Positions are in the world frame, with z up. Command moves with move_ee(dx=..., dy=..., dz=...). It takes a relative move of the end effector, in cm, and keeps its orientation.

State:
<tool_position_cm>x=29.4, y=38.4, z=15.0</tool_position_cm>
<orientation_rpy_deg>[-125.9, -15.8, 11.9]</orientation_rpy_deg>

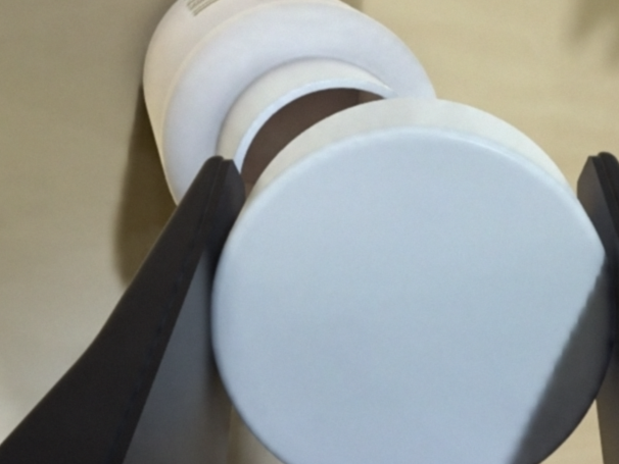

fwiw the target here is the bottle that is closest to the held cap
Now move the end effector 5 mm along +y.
move_ee(dx=0.0, dy=0.5, dz=0.0)
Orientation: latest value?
[-125.9, -15.8, 11.9]
